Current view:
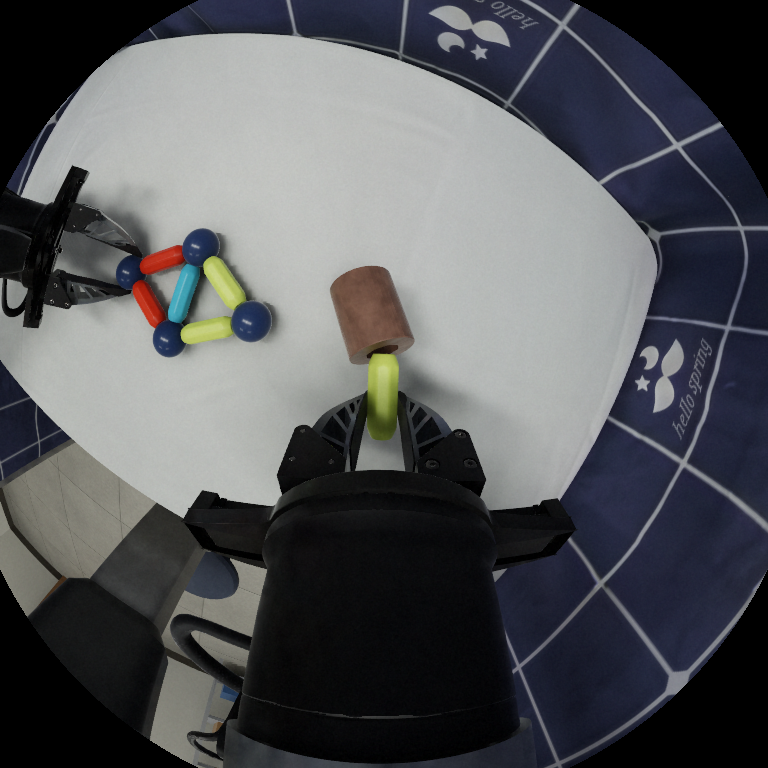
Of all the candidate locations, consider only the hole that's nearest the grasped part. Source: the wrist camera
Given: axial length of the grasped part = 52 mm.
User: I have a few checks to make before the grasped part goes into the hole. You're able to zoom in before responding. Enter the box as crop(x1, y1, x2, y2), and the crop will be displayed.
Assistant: crop(290, 320, 460, 490)
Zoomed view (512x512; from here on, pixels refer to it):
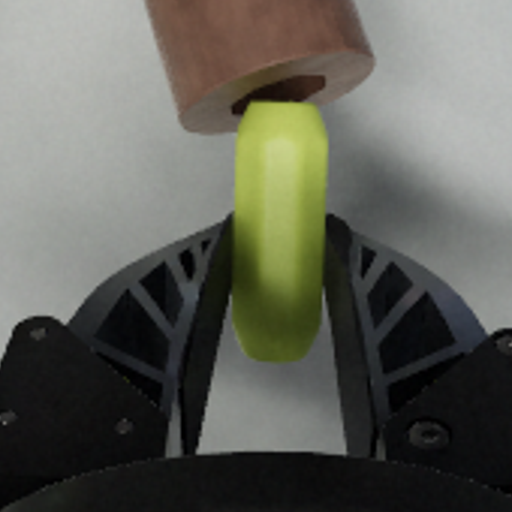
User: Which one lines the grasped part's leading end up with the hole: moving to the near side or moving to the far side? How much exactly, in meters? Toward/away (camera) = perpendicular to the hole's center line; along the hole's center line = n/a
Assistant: Hard to tell from this view: somewhere between 0.0010 m to the far side and 0.0110 m to the far side. A closer look or another angle would help.
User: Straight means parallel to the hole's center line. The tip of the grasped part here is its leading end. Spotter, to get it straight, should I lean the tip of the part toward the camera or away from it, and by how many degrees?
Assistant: Away from the camera, 15.8°
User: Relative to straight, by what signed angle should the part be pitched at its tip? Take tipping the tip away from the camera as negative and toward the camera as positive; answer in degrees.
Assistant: -15.8°
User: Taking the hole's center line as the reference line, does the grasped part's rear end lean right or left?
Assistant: Left
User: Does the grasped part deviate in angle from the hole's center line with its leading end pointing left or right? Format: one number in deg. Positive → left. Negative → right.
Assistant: -19.8
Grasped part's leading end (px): (283, 101)
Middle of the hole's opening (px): (278, 96)
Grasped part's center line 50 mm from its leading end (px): (275, 345)
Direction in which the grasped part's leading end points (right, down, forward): [0.03, -0.99, -0.11]
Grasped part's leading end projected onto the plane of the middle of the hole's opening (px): (279, 89)
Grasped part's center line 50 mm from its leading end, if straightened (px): (361, 343)
